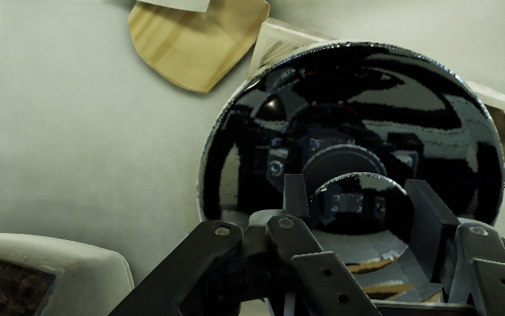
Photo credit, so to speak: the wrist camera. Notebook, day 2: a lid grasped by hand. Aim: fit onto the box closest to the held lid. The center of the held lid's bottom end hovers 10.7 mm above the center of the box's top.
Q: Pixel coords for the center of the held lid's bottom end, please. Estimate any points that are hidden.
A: x=341, y=184
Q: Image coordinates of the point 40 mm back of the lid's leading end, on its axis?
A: x=357, y=227
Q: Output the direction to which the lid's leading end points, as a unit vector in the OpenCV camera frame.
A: [0.05, -0.33, 0.94]
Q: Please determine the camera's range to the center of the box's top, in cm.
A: 21.2 cm
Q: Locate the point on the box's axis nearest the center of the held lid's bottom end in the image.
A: x=351, y=208
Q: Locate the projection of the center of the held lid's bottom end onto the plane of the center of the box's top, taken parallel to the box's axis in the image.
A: x=339, y=175
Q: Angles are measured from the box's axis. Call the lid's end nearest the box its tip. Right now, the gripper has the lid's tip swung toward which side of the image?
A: Left
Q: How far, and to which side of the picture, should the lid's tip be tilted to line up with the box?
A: 3° to the right
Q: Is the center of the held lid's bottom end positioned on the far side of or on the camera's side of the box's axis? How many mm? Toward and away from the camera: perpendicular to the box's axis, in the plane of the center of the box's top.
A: Camera's side, 13.1 mm
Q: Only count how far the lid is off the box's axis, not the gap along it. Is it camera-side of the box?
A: Yes.
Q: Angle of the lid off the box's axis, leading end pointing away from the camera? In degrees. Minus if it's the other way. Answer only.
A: 0
